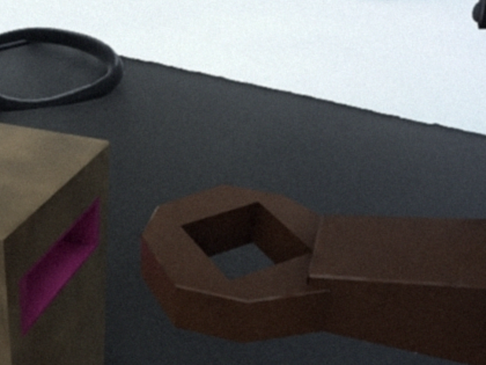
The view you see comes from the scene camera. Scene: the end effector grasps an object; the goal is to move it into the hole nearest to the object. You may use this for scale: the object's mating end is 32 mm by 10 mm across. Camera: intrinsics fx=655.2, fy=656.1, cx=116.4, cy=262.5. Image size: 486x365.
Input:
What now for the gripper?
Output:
Roll the object 10° clockwise, as seen from its back end. Move the object 7.3 mm down in the image and 4.2 mm farther from the camera. Then guide it straight in.
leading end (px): [149, 240]
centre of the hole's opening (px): [64, 260]
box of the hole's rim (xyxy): [26, 203, 95, 326]
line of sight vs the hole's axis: 69°
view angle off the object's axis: 75°
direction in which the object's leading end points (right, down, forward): [-0.94, -0.20, 0.29]

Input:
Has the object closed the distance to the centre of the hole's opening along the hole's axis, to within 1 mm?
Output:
no
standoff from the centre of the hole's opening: 17.8 mm
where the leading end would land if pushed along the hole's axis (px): [64, 223]
